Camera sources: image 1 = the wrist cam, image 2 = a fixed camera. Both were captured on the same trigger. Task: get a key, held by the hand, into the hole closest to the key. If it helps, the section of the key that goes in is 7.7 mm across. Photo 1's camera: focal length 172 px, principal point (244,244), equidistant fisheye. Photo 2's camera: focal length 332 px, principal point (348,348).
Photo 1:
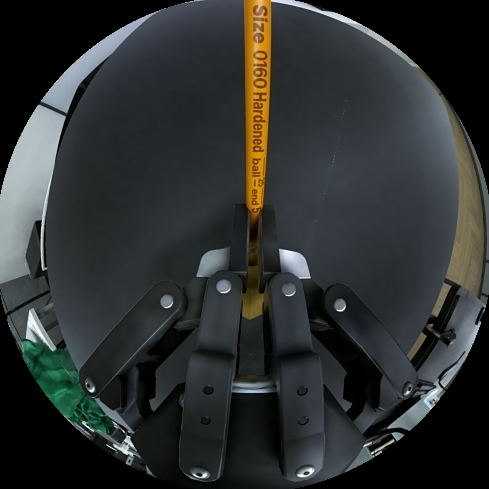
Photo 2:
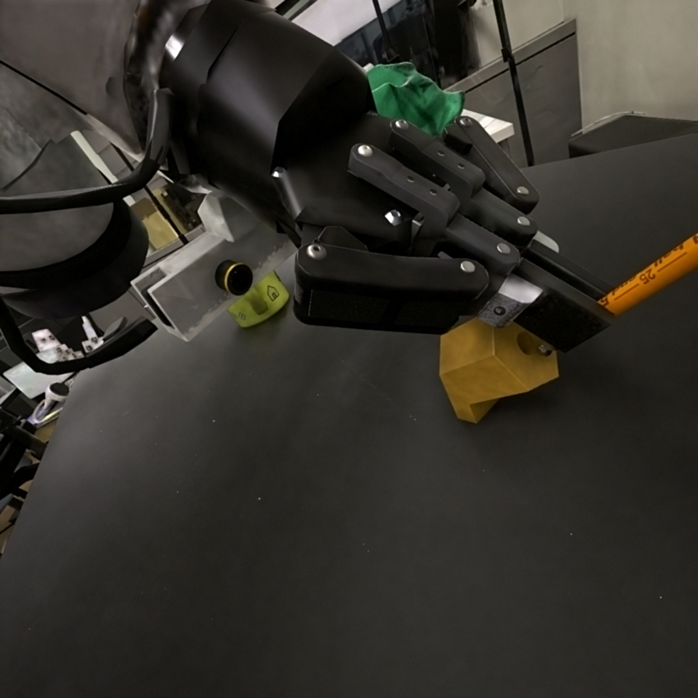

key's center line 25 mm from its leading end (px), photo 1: (253,221)
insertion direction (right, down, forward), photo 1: [0.00, 0.78, 0.62]
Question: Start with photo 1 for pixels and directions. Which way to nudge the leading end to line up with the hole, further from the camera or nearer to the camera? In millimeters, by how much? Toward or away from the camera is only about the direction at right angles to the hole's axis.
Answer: nearer, 6.2 mm
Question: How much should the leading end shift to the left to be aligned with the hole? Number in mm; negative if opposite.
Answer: 0.1
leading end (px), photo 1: (252,250)
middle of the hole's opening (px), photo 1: (252,259)
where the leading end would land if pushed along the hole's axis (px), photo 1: (252,253)
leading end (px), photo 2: (540,351)
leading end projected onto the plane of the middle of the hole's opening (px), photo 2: (535,353)
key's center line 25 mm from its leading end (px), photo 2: (588,320)
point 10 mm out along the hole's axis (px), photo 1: (252,247)
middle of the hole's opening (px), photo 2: (526,343)
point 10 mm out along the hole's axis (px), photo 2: (546,335)
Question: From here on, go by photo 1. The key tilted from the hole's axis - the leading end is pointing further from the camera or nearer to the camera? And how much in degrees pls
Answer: further, 14 deg
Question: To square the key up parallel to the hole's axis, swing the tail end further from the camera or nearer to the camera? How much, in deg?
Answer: further, 14 deg
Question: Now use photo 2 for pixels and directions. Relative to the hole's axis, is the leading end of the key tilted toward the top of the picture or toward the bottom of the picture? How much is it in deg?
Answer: down, 12 deg
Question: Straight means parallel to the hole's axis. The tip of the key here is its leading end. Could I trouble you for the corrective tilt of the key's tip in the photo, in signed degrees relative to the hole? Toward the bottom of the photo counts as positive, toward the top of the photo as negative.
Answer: -12°
